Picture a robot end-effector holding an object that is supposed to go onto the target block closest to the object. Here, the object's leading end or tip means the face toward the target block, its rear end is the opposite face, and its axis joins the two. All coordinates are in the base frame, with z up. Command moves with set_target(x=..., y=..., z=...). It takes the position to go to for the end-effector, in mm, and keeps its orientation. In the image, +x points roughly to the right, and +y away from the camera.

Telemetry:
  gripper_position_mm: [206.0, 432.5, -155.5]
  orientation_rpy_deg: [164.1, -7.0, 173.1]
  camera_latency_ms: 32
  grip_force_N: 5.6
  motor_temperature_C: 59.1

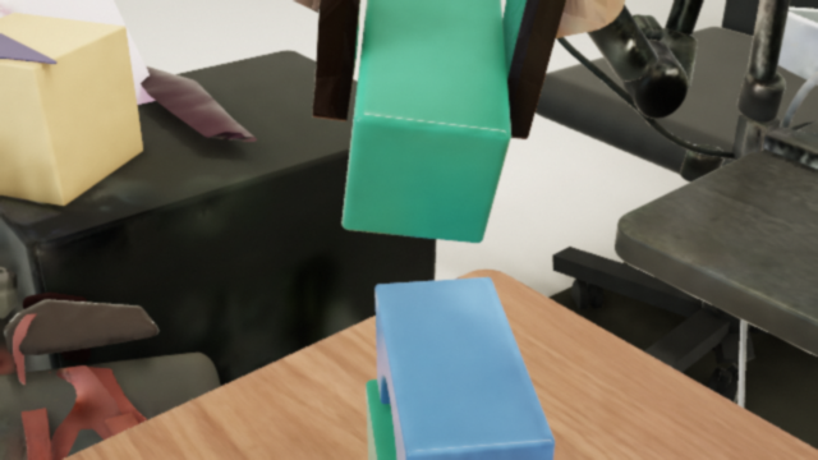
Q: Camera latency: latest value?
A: 32 ms
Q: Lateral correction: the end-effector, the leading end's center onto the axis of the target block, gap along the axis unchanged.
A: set_target(x=210.7, y=402.1, z=-155.5)
